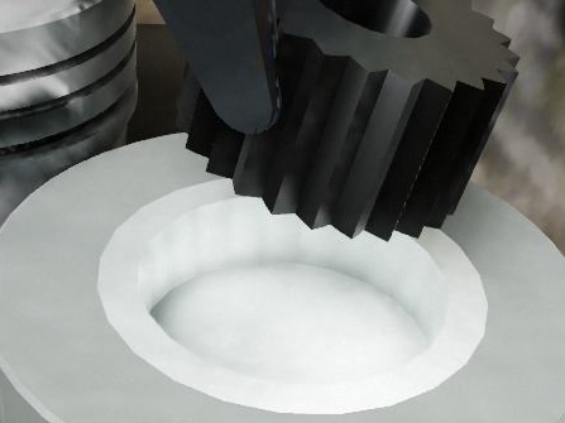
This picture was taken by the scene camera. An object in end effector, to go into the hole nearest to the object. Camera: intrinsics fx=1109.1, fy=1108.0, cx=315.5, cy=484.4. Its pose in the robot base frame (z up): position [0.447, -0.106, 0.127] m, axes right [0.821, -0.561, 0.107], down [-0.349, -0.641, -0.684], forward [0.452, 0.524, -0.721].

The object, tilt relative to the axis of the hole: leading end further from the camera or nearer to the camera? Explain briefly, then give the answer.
If it were straight, the object would be seen about 60° from end-on
It's seen about 64° from end-on
Its tail end leans 64 - 60 = 4° further from the camera, so its leading end points nearer to the camera
=> Nearer
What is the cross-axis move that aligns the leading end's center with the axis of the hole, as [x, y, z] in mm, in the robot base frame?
[-5.3, -5.0, 0.0]
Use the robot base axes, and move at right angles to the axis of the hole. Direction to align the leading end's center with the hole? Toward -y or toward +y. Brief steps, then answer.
Move to the right ≈ -1.1 mm, along [0.79, -0.61, 0.00]
Move further from the camera ≈ -7.2 mm, along [0.61, 0.79, 0.00]
y: -1.1 × -0.61 + -7.2 × 0.79 = -5.0 mm
=> -y
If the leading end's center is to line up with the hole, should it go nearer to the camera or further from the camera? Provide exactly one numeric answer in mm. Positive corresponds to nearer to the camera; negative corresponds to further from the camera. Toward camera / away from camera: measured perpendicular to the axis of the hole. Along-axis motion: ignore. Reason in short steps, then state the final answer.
Leading end at (318, 153), hole at (295, 281)
Gap along the axis ≈ 15.9 mm
Pushed straight in, it lands at (306, 252)
Its miss has a component of 29.7 px further from the camera
Scale that way ≈ 4.15 px/mm
Offset = 29.7 / 4.15 = 7.2 mm
=> +7.2
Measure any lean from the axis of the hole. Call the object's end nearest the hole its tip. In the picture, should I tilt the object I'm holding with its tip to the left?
No
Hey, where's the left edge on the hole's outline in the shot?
(139, 261)
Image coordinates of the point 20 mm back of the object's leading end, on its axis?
(369, 8)
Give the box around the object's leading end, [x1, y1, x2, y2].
[174, 76, 455, 242]
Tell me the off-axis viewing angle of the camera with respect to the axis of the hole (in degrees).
54 deg
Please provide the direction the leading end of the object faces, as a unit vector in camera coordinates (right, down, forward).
[-0.31, 0.68, 0.66]
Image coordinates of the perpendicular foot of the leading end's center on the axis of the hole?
(306, 180)
